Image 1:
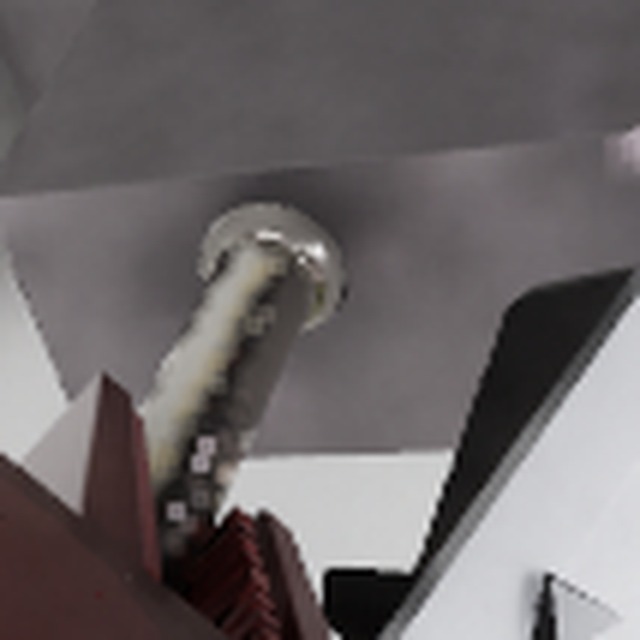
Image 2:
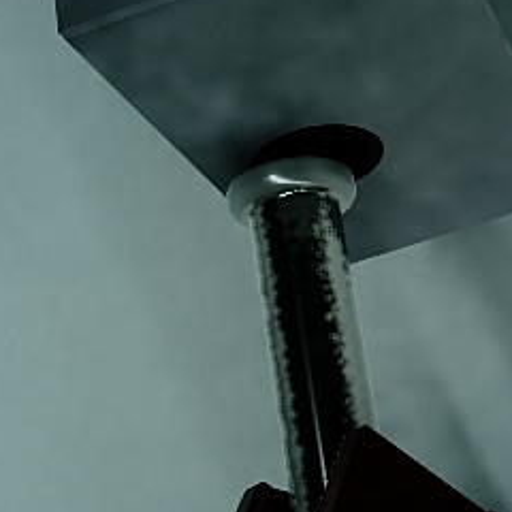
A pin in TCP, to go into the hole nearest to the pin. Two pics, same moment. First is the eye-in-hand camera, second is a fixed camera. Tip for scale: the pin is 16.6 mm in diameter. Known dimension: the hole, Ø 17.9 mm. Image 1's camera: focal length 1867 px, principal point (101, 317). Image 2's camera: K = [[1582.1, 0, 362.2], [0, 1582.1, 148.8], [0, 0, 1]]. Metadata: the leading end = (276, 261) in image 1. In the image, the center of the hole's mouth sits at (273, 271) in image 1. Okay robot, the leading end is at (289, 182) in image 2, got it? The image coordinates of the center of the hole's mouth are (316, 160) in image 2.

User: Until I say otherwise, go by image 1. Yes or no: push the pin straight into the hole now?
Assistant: No. Swing the pin's tail end 4° right, pivoting on its leading end. Move the pin 0.004 m farther from the camera. Then push it straight in.
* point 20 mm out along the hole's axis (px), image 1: (232, 381)
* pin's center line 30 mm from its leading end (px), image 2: (325, 403)
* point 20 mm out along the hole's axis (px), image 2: (342, 297)
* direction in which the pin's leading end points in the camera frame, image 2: [-0.16, -0.89, 0.43]
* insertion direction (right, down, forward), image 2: [-0.18, -0.86, 0.49]
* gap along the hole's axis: 0.003 m
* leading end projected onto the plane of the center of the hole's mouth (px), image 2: (286, 162)
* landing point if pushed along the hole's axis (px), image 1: (282, 245)
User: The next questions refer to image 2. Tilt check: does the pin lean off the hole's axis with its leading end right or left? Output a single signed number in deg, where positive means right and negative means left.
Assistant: 1
